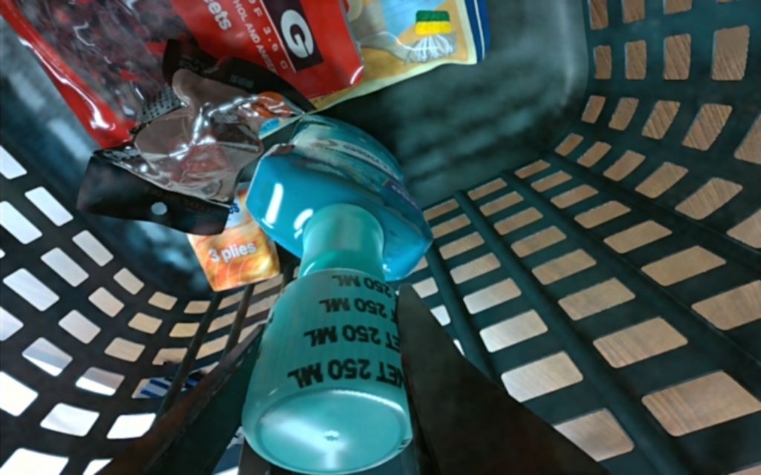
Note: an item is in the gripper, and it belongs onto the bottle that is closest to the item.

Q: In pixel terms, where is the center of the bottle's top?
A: (341, 291)
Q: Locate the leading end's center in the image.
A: (339, 319)
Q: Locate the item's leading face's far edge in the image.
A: (337, 363)
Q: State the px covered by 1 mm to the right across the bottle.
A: 3.7
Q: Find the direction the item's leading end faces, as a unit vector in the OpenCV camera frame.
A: [-0.06, -0.49, 0.87]
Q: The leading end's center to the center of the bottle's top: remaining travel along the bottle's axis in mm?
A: 8 mm
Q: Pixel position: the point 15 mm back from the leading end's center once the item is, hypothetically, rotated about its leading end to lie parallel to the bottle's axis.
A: (337, 368)
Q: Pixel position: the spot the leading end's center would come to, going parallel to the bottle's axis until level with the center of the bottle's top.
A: (340, 299)
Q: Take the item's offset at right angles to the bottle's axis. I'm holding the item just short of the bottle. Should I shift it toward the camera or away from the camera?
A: I should shift it toward the camera.
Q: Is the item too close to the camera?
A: No.
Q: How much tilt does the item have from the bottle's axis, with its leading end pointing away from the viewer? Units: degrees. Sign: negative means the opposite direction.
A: -2
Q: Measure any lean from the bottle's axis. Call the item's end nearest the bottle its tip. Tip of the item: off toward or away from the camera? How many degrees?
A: Toward, 2°
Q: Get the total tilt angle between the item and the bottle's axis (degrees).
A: 2°
